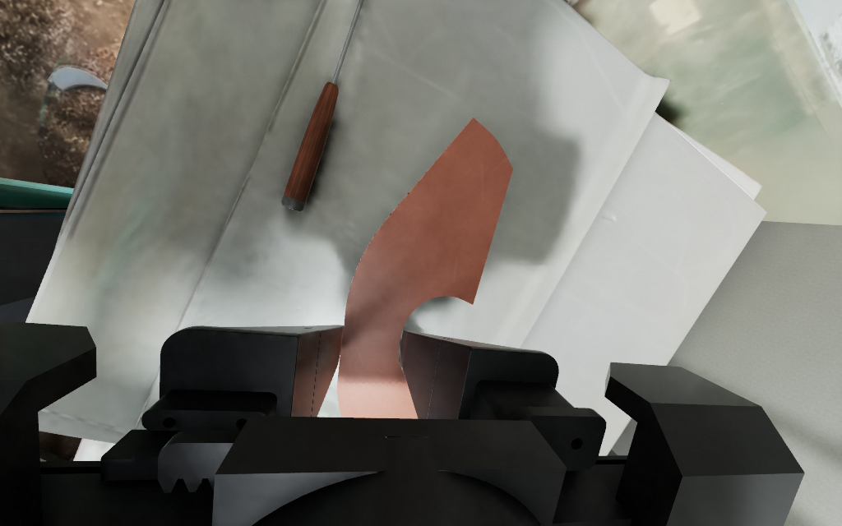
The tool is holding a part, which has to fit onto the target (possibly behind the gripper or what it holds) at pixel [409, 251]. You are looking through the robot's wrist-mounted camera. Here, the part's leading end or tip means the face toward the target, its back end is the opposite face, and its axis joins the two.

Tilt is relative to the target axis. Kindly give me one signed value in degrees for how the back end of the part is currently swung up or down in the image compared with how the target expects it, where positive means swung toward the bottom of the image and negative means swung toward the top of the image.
+6°
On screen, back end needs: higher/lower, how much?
Higher, 6°
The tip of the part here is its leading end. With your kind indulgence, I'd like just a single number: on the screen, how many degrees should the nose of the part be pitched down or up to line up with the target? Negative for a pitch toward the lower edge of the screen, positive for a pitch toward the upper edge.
-6°
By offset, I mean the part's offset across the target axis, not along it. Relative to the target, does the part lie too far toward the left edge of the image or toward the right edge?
It lies too far toward the left edge.
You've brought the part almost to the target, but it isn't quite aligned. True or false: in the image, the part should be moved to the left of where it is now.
False
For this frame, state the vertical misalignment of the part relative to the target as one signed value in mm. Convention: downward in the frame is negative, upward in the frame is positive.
-24.6 mm
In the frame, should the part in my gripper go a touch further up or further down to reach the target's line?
up
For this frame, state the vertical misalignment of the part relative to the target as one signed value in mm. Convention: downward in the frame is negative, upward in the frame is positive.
-24.6 mm
